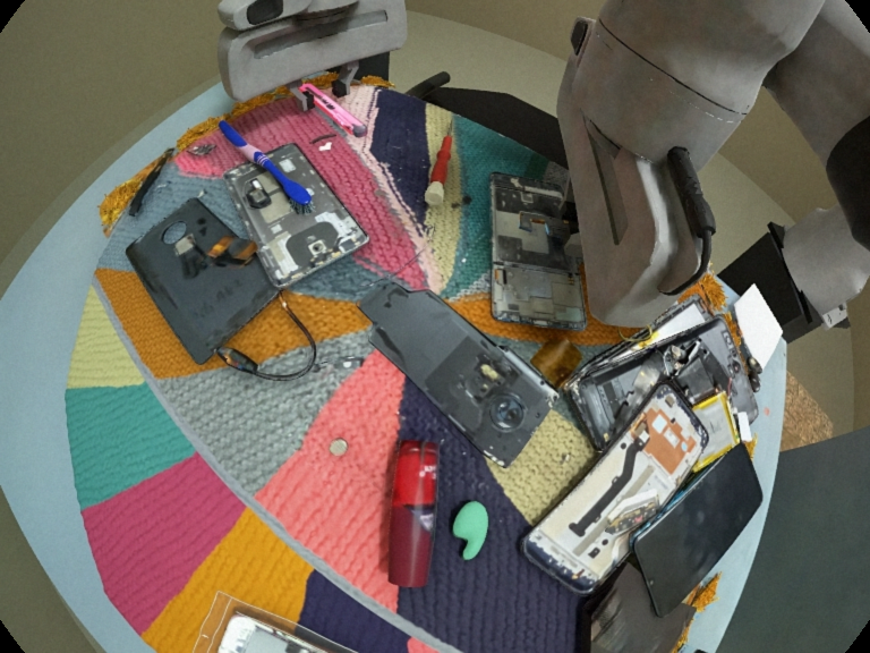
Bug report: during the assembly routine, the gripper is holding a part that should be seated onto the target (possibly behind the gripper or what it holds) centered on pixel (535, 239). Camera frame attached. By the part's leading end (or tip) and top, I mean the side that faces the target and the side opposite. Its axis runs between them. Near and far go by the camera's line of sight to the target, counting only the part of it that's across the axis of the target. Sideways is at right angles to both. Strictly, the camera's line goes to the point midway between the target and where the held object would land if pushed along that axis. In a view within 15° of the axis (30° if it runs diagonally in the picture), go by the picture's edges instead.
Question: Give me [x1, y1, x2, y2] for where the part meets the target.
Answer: [440, 130, 740, 430]
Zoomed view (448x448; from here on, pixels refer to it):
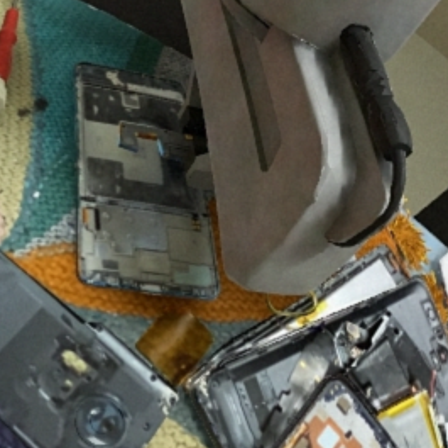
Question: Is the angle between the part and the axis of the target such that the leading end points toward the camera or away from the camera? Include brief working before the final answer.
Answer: Leading end at (176, 147)
10 mm back along its center line: (183, 136)
If it were straight, that would be at (183, 135)
The difference has a component of 0.7 px toward the camera
At about 1.26 px/mm, that's 0.7 / 1.26 = 0.6 mm
Its top leans asin(0.6 / 10) = 3° that way, so its leading end points away from the camera
So: Away
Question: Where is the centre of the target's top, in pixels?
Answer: (143, 163)
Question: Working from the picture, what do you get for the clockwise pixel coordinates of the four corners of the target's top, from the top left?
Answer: (74, 59), (187, 82), (222, 300), (76, 282)
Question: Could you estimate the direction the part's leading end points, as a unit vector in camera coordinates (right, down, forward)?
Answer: [-0.09, 0.35, 0.93]
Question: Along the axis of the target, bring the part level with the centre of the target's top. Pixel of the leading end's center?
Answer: (164, 167)
